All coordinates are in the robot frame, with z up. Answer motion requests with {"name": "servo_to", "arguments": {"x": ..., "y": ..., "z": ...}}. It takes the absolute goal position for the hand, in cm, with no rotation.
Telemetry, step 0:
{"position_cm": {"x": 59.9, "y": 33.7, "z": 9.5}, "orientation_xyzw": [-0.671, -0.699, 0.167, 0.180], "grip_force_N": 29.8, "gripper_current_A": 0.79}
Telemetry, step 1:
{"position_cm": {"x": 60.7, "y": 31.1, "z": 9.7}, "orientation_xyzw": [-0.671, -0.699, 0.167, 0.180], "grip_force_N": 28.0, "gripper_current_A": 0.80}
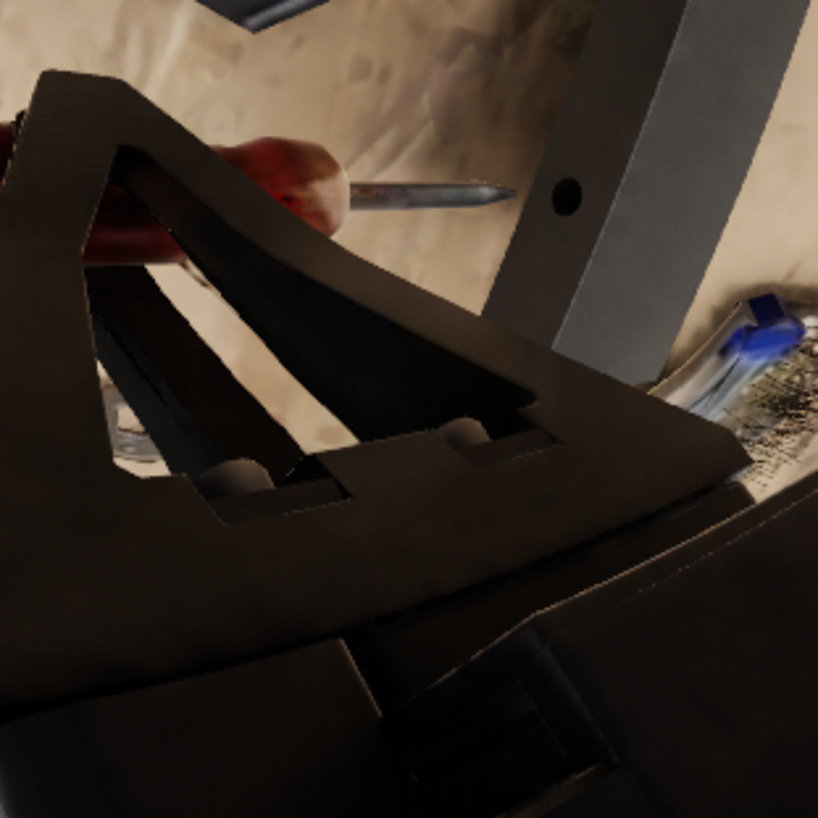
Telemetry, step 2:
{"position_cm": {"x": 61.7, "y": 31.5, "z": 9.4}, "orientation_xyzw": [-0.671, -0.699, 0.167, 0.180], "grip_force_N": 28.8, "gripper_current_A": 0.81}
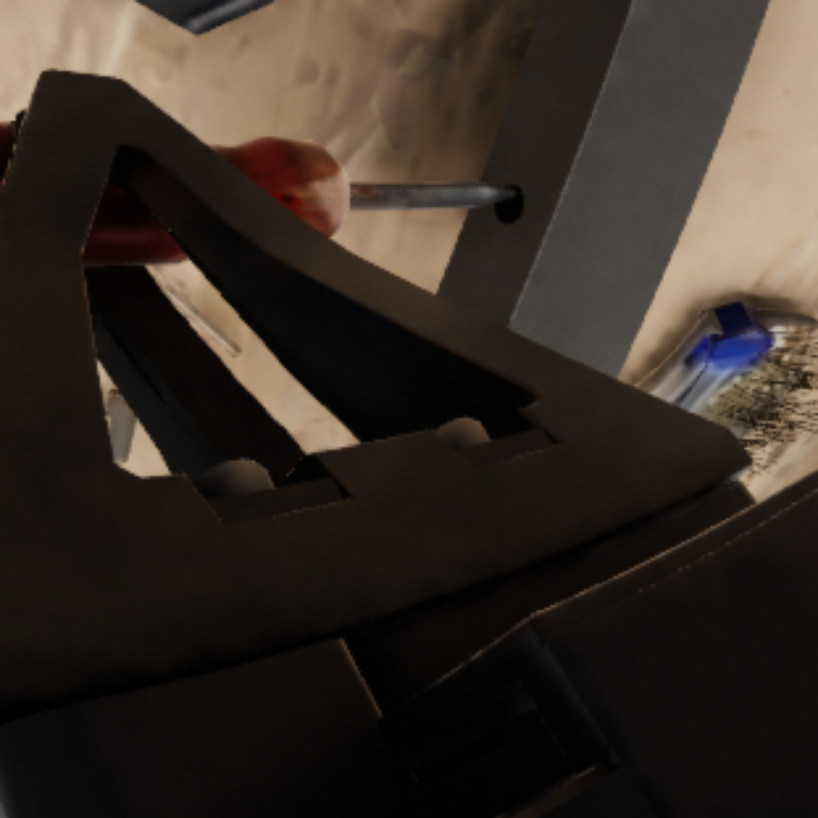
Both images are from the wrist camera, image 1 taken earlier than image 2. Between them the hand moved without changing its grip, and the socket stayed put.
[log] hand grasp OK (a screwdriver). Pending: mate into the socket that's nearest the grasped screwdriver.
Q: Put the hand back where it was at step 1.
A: {"name": "servo_to", "arguments": {"x": 60.7, "y": 31.1, "z": 9.7}}

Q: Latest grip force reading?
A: 28.8 N

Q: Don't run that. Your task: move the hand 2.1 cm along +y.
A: {"name": "servo_to", "arguments": {"x": 61.7, "y": 33.6, "z": 9.4}}
